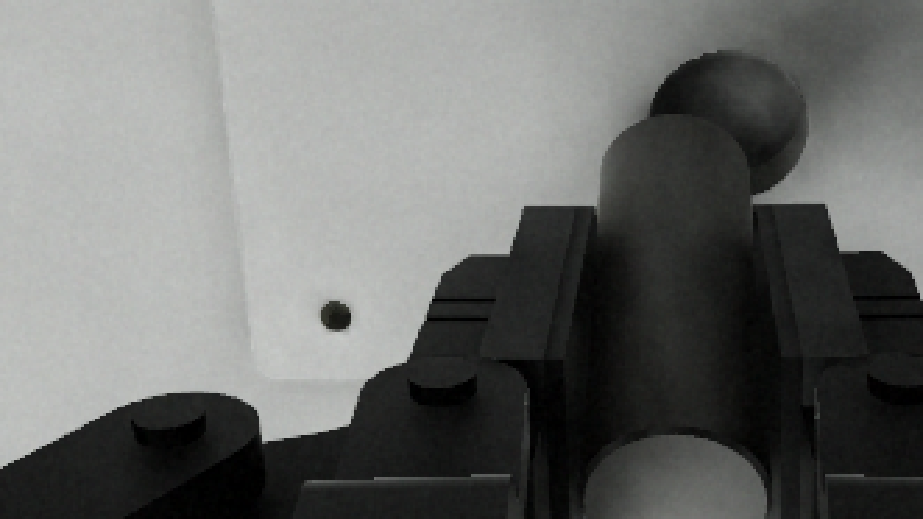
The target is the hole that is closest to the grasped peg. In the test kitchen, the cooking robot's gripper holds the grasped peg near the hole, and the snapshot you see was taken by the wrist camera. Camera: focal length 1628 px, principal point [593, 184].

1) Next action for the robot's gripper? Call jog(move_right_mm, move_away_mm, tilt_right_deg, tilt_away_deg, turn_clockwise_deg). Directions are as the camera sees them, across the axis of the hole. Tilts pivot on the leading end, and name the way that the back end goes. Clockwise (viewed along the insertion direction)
jog(5.7, -4.1, -1, -10, 0)
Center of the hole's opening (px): [727, 127]
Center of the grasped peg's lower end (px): [674, 175]
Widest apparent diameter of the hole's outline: 159 px
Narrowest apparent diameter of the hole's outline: 146 px
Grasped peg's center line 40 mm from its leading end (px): [674, 427]
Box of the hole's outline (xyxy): [648, 52, 806, 199]
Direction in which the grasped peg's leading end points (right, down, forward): [0.04, -0.55, 0.83]
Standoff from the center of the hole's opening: 3.8 mm
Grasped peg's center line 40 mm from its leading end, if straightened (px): [667, 361]
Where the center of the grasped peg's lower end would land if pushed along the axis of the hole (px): [675, 161]
